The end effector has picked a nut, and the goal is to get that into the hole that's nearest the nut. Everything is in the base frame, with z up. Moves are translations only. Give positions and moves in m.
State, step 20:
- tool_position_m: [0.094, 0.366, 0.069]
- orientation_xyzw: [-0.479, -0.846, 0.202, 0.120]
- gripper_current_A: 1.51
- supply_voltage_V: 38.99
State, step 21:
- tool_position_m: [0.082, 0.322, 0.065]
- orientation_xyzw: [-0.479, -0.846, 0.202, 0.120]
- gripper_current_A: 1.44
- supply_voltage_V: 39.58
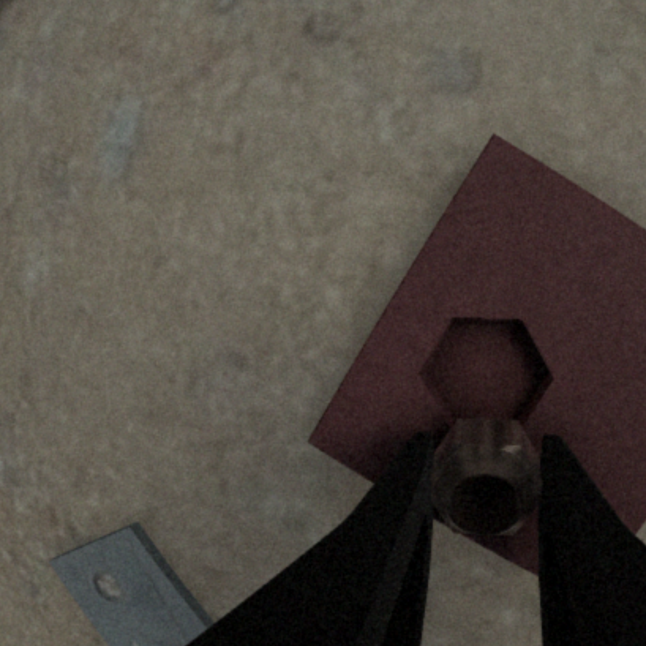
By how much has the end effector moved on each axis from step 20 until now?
[-0.012, -0.044, -0.004]
